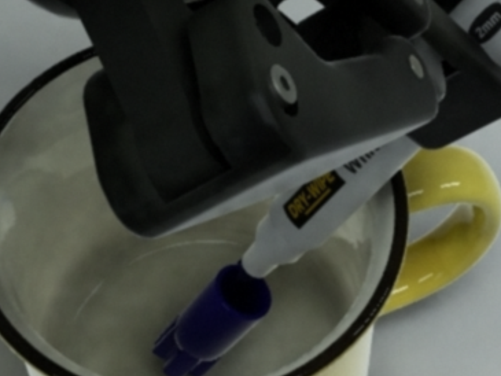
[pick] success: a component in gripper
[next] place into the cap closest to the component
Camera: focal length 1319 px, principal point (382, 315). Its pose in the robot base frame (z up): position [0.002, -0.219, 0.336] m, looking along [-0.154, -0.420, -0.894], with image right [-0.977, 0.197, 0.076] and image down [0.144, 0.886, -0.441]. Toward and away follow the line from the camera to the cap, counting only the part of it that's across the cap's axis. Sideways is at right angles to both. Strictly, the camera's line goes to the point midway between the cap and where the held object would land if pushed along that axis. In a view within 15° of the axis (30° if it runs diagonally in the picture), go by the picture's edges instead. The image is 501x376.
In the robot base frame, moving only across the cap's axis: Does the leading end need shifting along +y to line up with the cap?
Yes

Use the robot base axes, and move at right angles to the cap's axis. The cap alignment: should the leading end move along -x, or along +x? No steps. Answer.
-x

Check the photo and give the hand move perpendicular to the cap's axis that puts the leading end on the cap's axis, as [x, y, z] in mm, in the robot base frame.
[-2.2, 1.3, -1.2]

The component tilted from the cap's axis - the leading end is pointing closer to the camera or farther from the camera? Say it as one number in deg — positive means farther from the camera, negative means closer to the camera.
0

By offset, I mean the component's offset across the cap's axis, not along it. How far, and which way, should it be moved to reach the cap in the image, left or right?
2.6 mm right

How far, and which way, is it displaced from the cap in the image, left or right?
2.6 mm left

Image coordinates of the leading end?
(240, 279)

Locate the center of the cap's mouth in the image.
(244, 291)

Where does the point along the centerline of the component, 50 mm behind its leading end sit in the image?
(347, 171)

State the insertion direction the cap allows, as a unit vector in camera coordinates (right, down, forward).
[-0.54, 0.46, 0.71]

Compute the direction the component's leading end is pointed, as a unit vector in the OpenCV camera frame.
[-0.54, 0.45, 0.71]

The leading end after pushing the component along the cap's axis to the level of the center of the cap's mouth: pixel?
(234, 285)
